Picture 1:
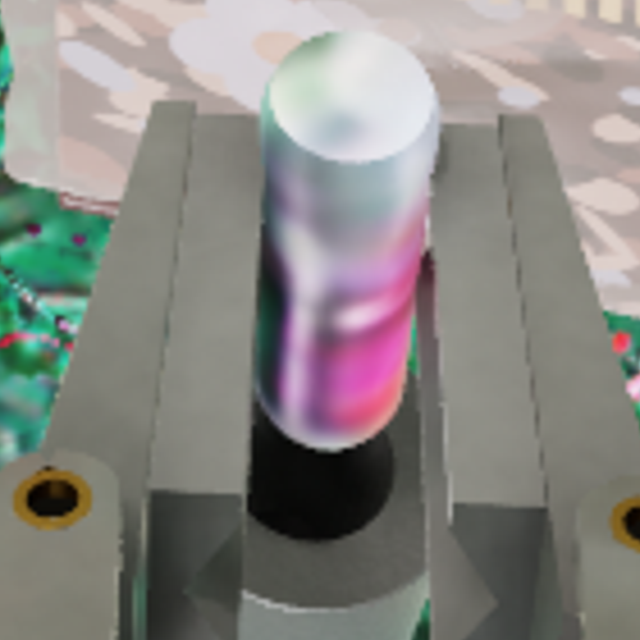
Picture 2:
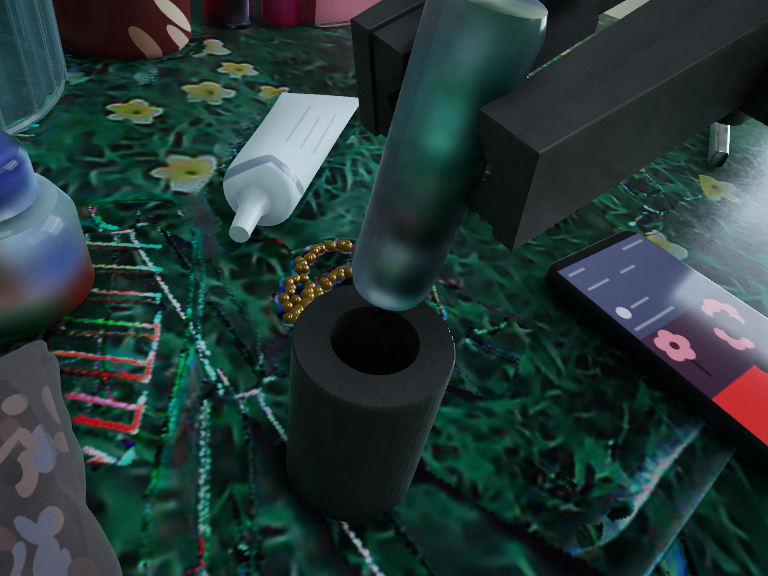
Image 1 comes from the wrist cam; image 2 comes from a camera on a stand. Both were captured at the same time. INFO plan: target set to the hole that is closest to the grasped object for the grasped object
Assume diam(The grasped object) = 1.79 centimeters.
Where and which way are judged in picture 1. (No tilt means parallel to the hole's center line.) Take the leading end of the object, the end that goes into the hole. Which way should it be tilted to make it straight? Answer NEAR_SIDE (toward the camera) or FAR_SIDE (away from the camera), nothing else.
NEAR_SIDE
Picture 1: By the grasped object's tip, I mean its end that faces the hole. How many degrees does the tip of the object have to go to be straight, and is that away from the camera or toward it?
4°, toward the camera
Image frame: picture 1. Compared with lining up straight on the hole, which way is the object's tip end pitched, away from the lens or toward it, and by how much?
Away from the lens, 4°
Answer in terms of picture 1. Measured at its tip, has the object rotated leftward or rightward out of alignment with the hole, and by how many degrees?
Rightward, 5°
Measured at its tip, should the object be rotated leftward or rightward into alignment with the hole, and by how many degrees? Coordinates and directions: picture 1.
Leftward, 5°
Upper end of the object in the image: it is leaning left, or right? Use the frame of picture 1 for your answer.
left
